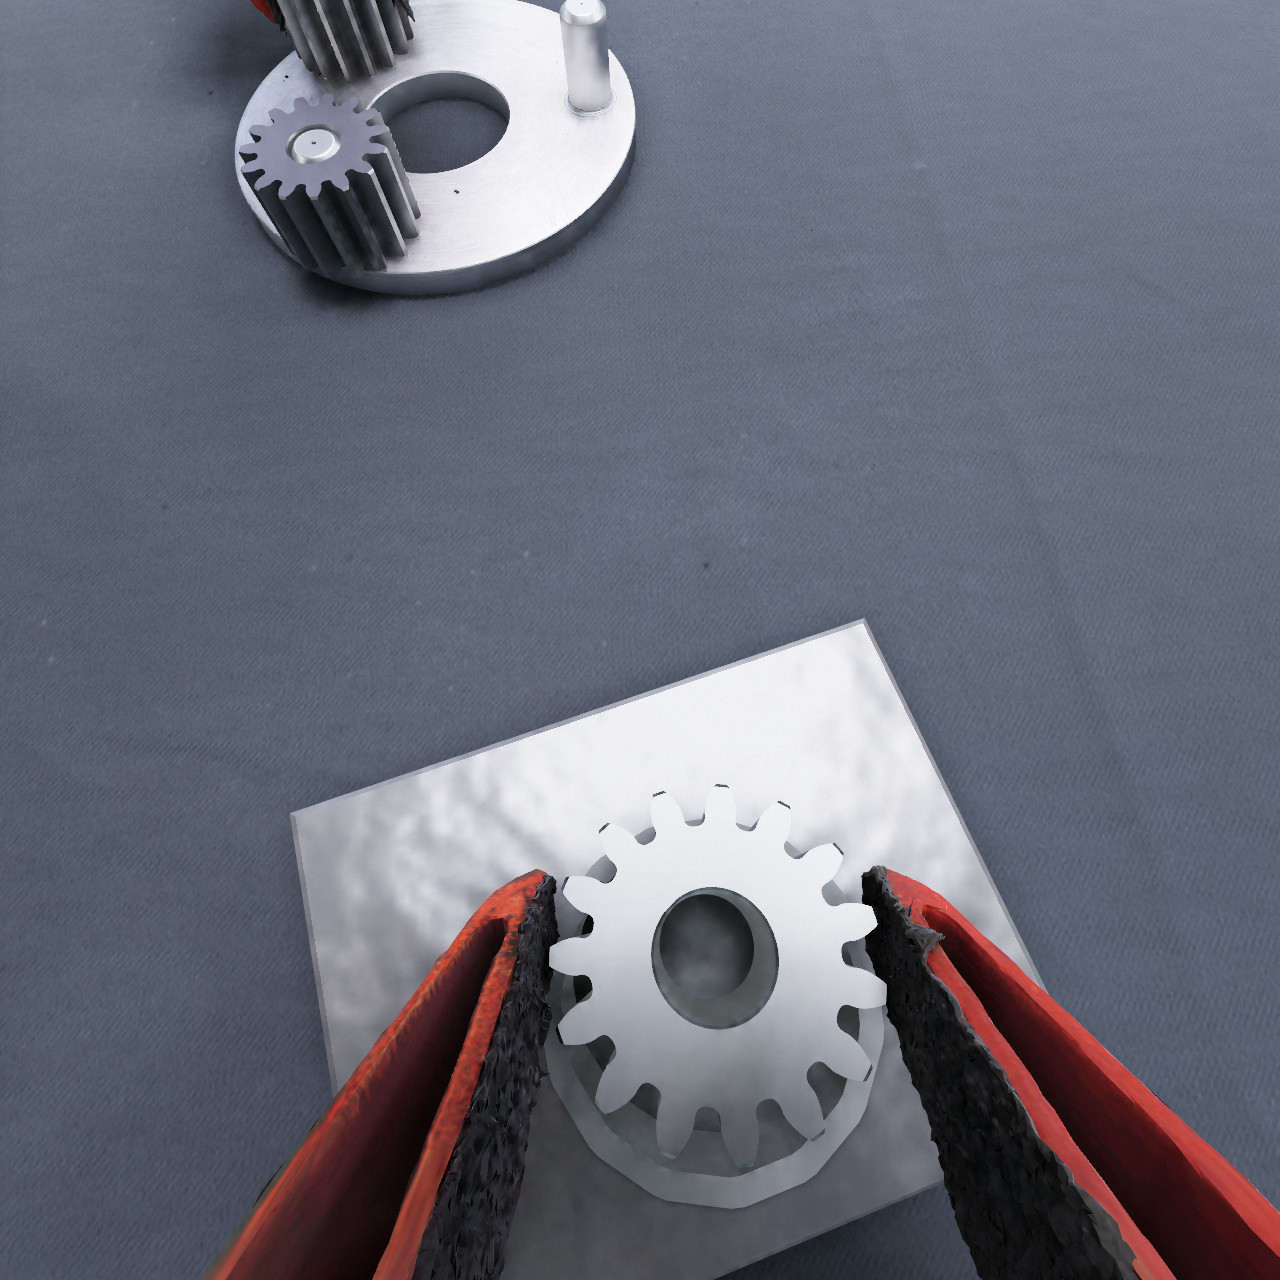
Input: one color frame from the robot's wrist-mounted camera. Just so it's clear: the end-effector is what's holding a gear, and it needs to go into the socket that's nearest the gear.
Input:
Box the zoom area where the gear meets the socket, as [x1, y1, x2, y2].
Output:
[290, 630, 940, 1280]
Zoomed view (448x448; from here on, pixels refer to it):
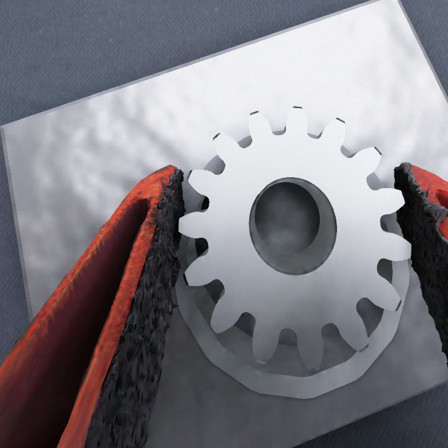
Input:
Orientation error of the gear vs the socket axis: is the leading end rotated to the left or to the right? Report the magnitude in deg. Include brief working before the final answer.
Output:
Leading end at [287, 217]
20 mm back along its center line: [291, 222]
If it were straight, that would be at [295, 233]
The difference has a component of 3.4 px to the left
At about 5.24 px/mm, that's 3.4 / 5.24 = 0.6 mm
Its tail end leans asin(0.6 / 20) = 2° that way, so its leading end points to the right
Answer: 2 deg right
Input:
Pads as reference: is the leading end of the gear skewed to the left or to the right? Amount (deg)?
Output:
1 deg right
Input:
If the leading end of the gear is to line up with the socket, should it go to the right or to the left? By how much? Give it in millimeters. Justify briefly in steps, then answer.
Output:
Leading end at [287, 217], socket at [289, 252]
Gap along the axis ≈ 3.0 mm
Pushed straight in, it lands at [286, 215]
Its miss has a component of 1.8 px to the left
Scale that way ≈ 4.2 px/mm
Offset = 1.8 / 4.2 = 0.4 mm
Answer: 0.4 mm right
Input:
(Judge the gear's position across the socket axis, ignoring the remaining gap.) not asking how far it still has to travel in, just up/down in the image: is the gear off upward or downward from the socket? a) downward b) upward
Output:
b
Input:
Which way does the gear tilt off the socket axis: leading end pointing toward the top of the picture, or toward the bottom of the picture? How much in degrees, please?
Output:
5 deg down
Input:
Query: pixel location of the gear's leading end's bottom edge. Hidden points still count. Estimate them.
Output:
[290, 327]
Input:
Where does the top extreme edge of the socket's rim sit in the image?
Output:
[285, 144]
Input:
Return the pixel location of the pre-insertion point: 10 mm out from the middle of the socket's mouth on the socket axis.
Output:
[292, 263]
